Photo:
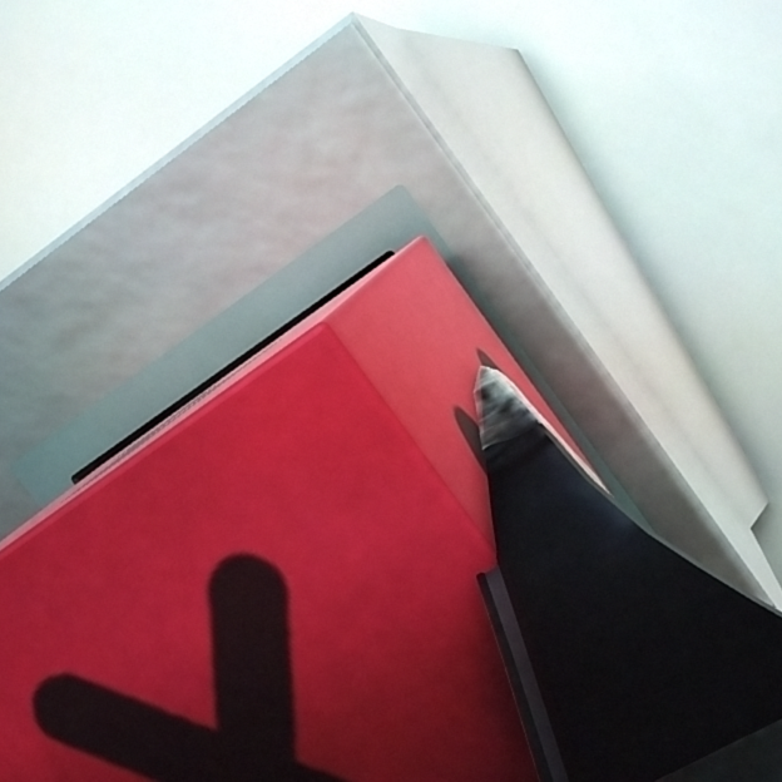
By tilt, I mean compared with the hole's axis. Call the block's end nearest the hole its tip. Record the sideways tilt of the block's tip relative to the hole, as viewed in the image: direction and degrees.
Right, 3°

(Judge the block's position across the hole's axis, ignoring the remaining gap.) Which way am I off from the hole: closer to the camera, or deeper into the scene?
Closer to the camera.

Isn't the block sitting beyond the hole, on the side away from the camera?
No

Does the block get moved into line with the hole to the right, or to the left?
left

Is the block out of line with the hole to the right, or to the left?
right

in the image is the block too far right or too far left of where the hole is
too far right
